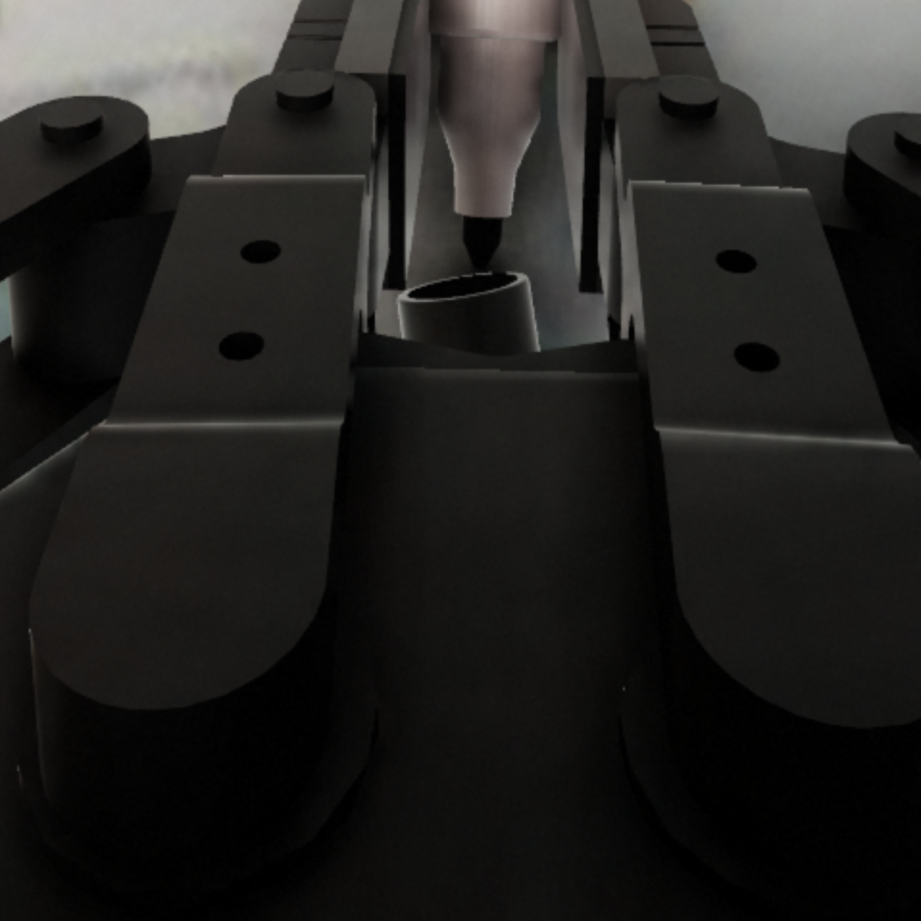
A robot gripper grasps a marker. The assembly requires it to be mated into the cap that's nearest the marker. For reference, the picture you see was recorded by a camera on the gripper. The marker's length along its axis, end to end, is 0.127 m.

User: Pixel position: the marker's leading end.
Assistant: (479, 267)

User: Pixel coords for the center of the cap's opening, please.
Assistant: (462, 286)

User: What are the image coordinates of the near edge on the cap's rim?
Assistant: (463, 296)

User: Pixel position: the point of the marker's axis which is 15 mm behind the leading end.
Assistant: (487, 133)

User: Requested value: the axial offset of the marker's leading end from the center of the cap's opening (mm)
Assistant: 1.8

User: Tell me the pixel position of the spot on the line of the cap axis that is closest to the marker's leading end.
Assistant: (460, 270)

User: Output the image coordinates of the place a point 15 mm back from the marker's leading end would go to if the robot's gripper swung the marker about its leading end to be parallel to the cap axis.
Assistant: (460, 133)

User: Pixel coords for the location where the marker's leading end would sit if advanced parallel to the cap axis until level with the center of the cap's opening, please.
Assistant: (482, 283)

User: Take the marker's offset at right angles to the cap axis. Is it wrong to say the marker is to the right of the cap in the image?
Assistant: No

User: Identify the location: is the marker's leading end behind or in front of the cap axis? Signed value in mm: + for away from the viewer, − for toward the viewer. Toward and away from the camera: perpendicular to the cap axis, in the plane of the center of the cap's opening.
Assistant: -0.3

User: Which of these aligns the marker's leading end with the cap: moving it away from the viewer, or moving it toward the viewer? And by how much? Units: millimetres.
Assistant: 0.3 mm away

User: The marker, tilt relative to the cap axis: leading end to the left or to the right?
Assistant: Left

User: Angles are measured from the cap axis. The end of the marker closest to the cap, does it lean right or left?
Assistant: It leans left.
